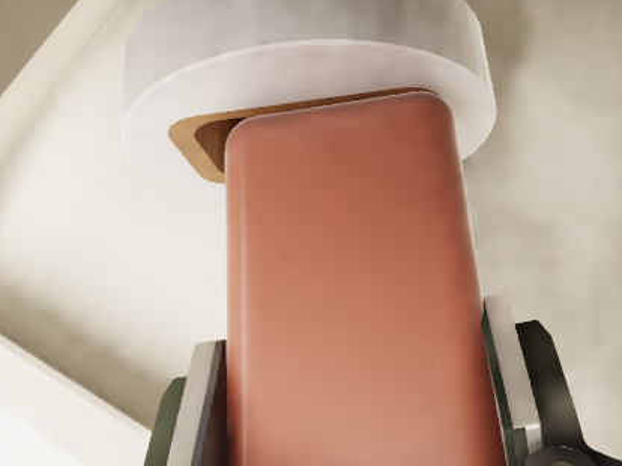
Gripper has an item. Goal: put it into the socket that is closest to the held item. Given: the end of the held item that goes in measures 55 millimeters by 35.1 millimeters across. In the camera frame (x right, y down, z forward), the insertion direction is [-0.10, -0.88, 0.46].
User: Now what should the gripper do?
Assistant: Turn the item 3° clockwise, as seen from its tail end. Shift the item 8 mm to the left and 14 mm away from the viewer. Then slide it straight in.

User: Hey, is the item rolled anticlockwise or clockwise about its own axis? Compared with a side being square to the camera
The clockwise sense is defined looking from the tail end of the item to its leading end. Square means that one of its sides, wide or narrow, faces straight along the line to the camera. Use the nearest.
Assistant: Anticlockwise

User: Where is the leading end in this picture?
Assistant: (344, 123)

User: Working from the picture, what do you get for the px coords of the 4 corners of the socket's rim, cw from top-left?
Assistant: (184, 124), (417, 93), (423, 154), (226, 180)

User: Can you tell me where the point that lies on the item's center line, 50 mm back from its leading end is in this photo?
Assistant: (361, 326)

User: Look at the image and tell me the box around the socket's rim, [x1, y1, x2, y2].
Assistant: [184, 93, 423, 180]

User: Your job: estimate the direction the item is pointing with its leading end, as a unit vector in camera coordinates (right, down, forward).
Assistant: [-0.09, -0.89, 0.45]

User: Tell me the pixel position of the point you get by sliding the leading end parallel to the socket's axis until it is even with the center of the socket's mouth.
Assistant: (343, 115)
